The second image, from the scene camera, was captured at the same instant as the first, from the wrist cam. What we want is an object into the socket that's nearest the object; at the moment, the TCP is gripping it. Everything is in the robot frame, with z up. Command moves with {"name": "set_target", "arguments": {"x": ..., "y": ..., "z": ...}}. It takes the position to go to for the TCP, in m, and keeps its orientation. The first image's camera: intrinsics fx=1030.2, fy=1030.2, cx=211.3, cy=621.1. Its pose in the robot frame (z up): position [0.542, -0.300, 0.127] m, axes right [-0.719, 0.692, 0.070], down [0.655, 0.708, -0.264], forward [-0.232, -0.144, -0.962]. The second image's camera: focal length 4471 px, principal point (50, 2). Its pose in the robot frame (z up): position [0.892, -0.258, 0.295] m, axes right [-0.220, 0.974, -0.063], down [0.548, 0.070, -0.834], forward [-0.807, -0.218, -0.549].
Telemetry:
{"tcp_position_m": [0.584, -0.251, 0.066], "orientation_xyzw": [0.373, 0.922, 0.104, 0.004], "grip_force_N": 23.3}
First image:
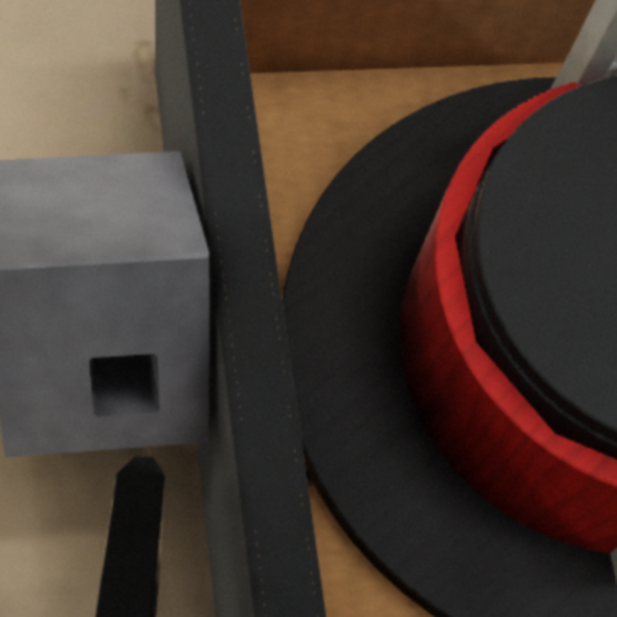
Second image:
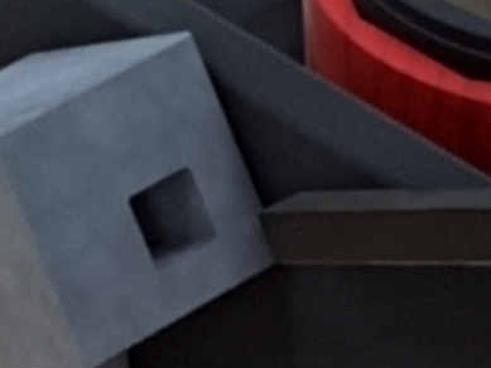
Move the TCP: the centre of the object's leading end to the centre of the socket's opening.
{"name": "set_target", "arguments": {"x": 0.576, "y": -0.263, "z": 0.060}}
